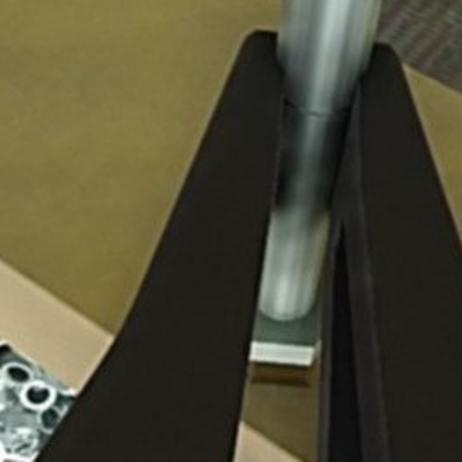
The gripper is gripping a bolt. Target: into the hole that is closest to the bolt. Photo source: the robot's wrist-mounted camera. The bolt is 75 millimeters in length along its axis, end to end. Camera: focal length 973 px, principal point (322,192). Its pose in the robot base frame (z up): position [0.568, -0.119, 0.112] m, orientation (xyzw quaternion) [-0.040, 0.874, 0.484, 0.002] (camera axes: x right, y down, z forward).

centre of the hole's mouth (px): (282,333)
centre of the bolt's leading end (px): (280,315)
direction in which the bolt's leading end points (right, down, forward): [-0.11, 0.58, 0.81]
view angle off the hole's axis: 23.8°
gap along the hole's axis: 0.55 cm
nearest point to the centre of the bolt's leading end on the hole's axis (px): (284,314)
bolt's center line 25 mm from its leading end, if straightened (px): (286,206)
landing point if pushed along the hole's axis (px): (279,334)

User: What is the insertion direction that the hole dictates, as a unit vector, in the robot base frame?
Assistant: [-0.01, 1.00, 0.00]

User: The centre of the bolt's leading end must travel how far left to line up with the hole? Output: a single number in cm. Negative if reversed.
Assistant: -0.04

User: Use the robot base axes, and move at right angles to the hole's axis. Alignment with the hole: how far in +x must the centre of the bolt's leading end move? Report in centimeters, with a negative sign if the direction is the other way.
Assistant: -0.04

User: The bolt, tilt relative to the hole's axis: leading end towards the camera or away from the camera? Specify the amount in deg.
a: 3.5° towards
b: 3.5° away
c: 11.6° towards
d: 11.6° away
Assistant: a

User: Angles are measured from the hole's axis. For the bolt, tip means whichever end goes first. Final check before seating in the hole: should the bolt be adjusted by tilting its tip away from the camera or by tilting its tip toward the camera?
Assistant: It should be adjusted by tilting its tip 3.5° away from the camera.

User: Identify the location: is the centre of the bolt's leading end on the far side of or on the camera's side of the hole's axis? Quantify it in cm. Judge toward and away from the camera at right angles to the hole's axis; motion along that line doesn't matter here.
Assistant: 0.01 cm to the camera's side

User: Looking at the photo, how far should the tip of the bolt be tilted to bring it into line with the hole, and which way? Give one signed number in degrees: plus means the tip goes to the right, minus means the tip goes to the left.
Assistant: 2.8°

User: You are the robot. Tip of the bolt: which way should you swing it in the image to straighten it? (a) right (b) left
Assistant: a

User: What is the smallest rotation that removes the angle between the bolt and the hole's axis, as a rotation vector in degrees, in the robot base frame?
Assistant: [-3, 0, 3]

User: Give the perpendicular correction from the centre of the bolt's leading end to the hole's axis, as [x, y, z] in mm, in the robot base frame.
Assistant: [-0.4, 0.0, -0.1]
